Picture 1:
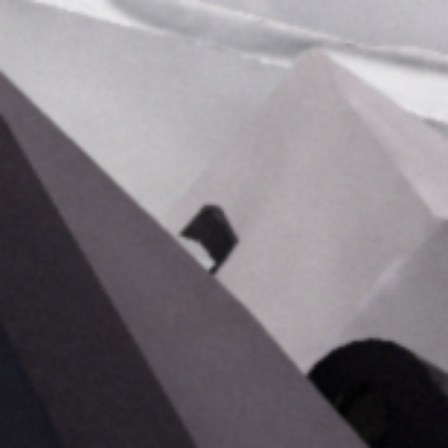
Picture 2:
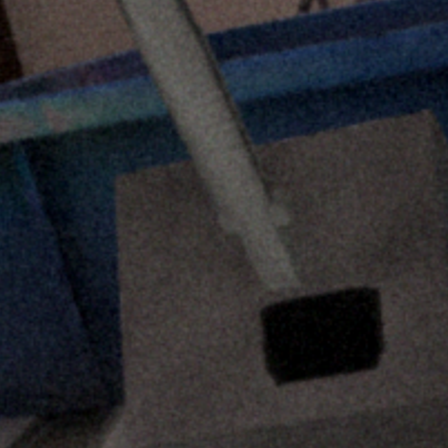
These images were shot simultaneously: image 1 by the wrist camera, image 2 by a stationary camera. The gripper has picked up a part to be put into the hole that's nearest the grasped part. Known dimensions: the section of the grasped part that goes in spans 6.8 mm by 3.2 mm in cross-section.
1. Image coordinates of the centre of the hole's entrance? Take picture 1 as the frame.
(181, 270)
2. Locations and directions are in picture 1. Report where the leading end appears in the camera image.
(193, 267)
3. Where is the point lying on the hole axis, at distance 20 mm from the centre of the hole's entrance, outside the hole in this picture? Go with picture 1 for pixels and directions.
(16, 169)
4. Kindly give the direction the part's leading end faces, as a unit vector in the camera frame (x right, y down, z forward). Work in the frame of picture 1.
[0.68, 0.26, 0.69]
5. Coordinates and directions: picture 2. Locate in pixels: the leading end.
(284, 279)
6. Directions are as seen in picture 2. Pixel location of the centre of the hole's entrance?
(322, 335)
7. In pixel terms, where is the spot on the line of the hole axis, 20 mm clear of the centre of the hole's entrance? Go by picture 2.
(255, 274)
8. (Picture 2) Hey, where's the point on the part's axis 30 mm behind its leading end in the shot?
(178, 49)
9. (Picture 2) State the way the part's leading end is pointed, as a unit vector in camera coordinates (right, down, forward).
[0.24, 0.60, 0.77]
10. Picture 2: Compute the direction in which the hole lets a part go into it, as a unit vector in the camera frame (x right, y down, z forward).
[0.24, 0.23, 0.94]
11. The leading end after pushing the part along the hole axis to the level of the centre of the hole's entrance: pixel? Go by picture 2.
(293, 287)
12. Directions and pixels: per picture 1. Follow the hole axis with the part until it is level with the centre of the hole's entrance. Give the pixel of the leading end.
(217, 282)
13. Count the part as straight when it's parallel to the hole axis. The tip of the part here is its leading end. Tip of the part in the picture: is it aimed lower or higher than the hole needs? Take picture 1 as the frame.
higher
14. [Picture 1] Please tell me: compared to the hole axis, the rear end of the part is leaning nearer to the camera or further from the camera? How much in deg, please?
Nearer, 22 deg
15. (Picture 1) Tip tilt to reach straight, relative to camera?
22° toward the camera.
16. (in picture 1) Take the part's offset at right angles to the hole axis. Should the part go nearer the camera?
No
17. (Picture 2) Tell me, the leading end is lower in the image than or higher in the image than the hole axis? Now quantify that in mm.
Higher, 5.6 mm
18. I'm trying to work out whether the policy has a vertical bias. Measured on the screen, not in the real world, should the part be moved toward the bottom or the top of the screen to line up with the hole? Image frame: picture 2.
Bottom
